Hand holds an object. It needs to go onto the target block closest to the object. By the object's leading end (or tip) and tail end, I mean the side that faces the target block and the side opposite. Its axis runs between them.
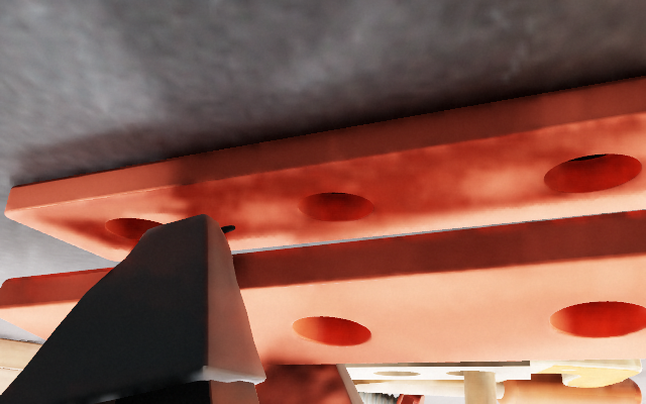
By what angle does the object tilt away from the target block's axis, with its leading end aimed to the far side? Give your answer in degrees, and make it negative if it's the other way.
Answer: +10.3
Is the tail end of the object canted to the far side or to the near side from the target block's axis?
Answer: near side
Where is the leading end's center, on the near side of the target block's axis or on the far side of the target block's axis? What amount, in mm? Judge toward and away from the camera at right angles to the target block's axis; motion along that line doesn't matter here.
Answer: far side, 2 mm
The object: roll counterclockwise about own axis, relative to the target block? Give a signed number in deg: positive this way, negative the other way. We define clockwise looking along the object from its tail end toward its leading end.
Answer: +0.6
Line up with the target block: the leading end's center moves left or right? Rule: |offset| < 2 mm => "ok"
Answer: ok
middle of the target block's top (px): (333,208)
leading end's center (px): (332,292)
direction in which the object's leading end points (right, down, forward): [0.11, -0.83, 0.54]
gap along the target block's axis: 13 mm
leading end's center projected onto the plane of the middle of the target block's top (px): (334,212)
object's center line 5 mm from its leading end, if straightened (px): (332,326)
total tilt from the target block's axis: 11.2°
